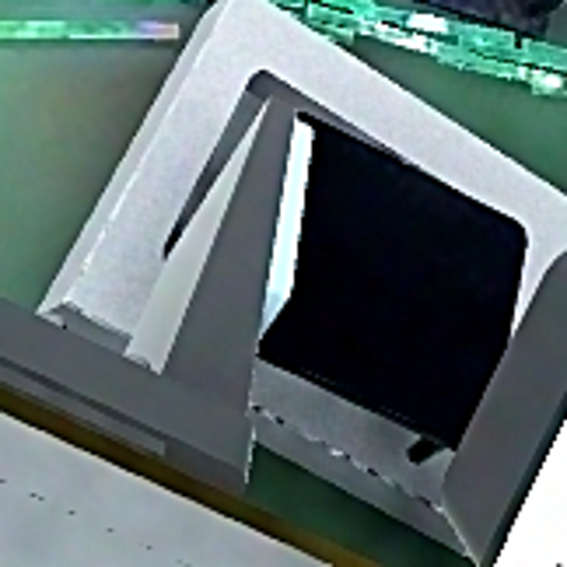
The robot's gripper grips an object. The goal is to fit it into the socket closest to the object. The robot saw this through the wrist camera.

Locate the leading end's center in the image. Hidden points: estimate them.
[335, 319]
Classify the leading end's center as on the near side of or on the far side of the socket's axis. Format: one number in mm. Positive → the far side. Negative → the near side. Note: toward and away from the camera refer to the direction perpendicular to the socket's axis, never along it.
-8.3
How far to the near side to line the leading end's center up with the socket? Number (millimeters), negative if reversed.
-8.3
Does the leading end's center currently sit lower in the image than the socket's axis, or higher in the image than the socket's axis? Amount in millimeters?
lower, 14.2 mm
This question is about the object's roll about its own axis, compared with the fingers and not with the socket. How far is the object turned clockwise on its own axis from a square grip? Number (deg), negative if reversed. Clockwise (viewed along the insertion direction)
0.9
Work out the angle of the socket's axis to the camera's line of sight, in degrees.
29.1°
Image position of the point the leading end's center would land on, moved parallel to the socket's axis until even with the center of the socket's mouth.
[312, 326]
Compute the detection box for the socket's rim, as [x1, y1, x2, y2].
[155, 62, 468, 400]
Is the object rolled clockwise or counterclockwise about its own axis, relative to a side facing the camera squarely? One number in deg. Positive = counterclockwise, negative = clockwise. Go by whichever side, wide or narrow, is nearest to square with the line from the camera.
23.1
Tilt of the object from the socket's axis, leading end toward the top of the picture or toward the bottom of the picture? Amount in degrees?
down, 15.1°
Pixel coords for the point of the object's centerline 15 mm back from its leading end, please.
[375, 277]
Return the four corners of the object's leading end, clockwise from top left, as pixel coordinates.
[255, 184], [464, 288], [423, 468], [185, 354]
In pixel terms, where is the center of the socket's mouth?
[325, 226]
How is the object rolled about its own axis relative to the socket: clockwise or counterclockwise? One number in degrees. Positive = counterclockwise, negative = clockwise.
0.2
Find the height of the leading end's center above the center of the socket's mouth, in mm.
8.3 mm
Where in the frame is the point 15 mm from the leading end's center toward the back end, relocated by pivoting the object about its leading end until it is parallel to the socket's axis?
[382, 304]
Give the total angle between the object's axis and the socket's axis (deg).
15.4°
